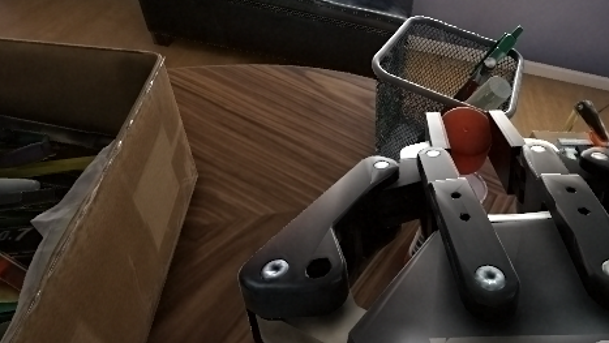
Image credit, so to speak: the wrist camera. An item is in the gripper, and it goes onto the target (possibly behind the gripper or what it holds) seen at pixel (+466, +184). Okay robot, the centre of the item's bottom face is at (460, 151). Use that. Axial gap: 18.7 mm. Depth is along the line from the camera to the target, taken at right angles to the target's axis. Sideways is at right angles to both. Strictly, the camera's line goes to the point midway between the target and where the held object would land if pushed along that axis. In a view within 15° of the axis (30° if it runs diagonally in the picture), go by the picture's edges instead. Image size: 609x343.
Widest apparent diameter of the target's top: 45 px
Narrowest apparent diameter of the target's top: 33 px
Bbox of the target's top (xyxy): [444, 167, 487, 204]
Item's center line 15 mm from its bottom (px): (464, 136)
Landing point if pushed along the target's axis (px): (449, 173)

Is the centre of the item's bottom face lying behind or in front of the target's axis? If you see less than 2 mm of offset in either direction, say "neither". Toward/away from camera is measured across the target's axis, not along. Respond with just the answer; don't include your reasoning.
neither

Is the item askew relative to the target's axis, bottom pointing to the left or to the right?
Right

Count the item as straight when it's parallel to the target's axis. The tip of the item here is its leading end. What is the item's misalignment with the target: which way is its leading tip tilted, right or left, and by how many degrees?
Right, 4 degrees

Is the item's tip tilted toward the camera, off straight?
No.

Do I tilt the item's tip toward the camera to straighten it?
Yes.
